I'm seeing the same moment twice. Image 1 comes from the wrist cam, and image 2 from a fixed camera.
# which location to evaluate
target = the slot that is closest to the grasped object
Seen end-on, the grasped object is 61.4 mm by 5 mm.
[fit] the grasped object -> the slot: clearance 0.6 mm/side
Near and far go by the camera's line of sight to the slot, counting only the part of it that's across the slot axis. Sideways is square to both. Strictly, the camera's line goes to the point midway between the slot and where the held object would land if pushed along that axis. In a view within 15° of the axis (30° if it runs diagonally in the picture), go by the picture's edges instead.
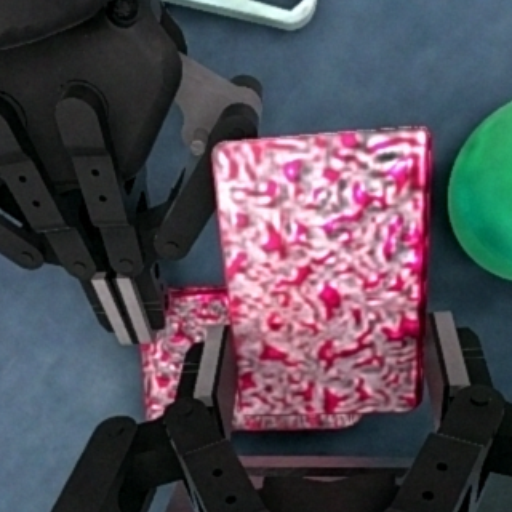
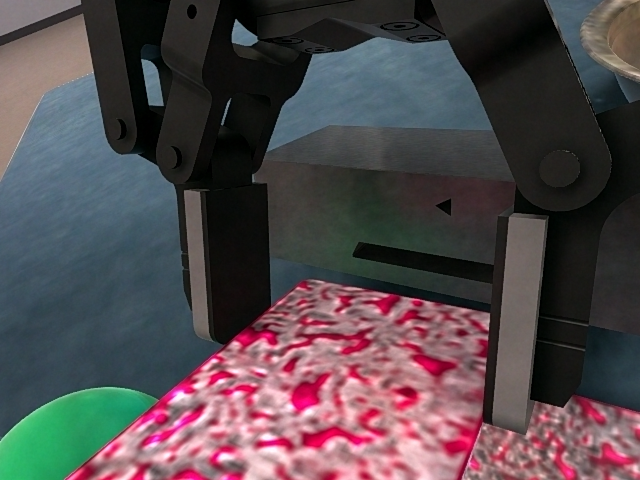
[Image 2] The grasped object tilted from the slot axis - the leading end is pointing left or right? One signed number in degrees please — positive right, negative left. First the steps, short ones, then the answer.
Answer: Leading end at (397, 300)
50 mm back along its center line: (290, 434)
If it were straight, that would be at (290, 435)
The difference has a component of 0.2 px left
At about 5.58 px/mm, that's 0.2 / 5.58 = 0.0 mm
Its rear end leans asin(0.0 / 50) = 0° that way
So: 0
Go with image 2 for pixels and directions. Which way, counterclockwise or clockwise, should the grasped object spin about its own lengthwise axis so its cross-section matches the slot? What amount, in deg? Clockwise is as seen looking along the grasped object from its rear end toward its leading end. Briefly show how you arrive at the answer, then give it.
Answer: Across its leading end, its midline runs from (305, 282) to (514, 322)
Matched to the slot, that would run from (304, 278) to (514, 326)
So it's rolled about 2° counterclockwise
So: Clockwise, 2°
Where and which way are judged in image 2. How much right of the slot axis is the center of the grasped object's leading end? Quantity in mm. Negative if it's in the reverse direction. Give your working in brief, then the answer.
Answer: Leading end at (397, 300), slot at (444, 265)
Gap along the axis ≈ 25.2 mm
Pushed straight in, it lands at (429, 258)
Its miss has a component of 15.4 px left
Scale that way ≈ 3.38 px/mm
Offset = 15.4 / 3.38 = 4.6 mm
So: -4.6
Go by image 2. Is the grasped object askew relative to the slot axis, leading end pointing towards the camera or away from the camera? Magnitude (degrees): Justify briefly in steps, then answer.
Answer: If it were straight, the grasped object would be seen about 39° from end-on
It's seen about 39° from end-on
Its rear end leans 39 - 39 = 0°
So: 0°
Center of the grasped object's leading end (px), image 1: (331, 413)
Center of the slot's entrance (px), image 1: (320, 471)
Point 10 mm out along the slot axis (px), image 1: (319, 448)
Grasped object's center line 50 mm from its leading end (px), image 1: (325, 271)
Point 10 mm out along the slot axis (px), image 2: (432, 281)
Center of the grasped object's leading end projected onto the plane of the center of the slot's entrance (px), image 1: (333, 474)
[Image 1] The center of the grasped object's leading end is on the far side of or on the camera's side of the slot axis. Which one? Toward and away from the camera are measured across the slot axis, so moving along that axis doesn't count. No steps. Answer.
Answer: Camera's side
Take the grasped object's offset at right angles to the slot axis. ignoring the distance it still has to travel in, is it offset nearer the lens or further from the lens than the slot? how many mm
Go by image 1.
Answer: nearer the lens, 1.7 mm
